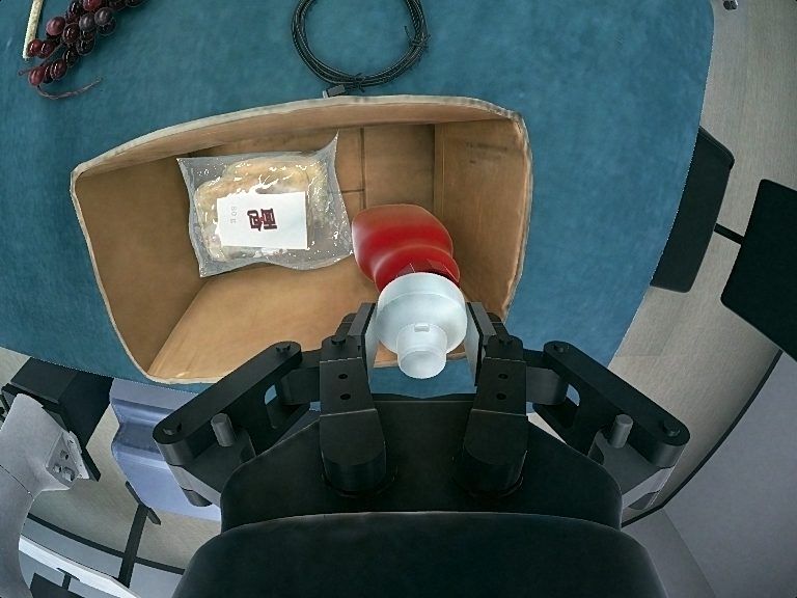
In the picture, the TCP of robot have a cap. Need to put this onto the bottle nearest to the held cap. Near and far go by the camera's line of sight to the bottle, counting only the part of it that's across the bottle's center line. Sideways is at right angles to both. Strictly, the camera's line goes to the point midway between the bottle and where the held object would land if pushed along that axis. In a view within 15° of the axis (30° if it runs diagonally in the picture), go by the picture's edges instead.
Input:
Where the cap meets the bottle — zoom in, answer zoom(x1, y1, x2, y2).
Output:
zoom(330, 240, 510, 420)
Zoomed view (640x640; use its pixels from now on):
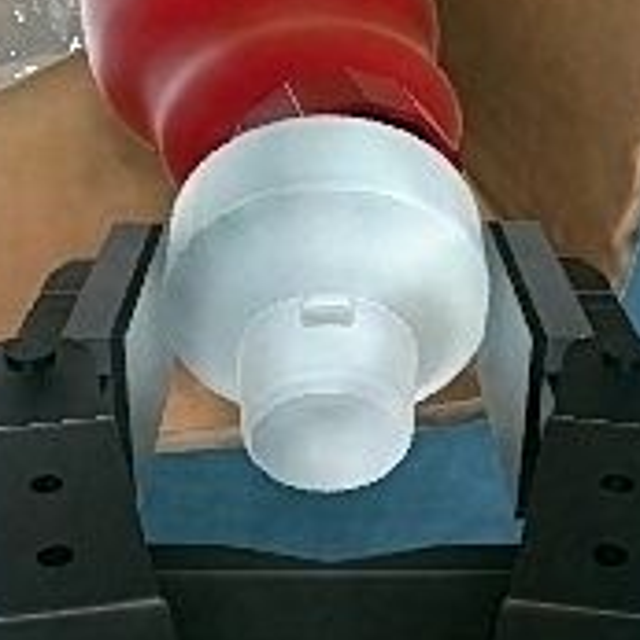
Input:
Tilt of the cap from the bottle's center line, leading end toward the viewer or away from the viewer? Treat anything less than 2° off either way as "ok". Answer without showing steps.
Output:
toward
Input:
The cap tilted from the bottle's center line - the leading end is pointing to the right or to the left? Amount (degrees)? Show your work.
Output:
Leading end at (325, 240)
30 mm back along its center line: (327, 408)
If it were straight, that would be at (381, 369)
The difference has a component of 66.3 px to the left
At about 8.73 px/mm, that's 66.3 / 8.73 = 7.6 mm
Its rear end leans asin(7.6 / 30) = 15° that way, so its leading end points to the right
=> right, 15°
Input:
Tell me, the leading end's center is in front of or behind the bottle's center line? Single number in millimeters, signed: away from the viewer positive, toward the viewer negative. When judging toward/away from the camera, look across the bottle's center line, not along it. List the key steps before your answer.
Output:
Leading end at (325, 240), bottle at (352, 212)
Gap along the axis ≈ 15.3 mm
Pushed straight on, it lands at (302, 188)
Its miss has a component of 41.9 px toward the viewer
Scale that way ≈ 5.88 px/mm
Offset = 41.9 / 5.88 = 7.1 mm
=> -7.1
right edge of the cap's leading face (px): (474, 198)
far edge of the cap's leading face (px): (377, 341)
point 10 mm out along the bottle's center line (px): (369, 245)
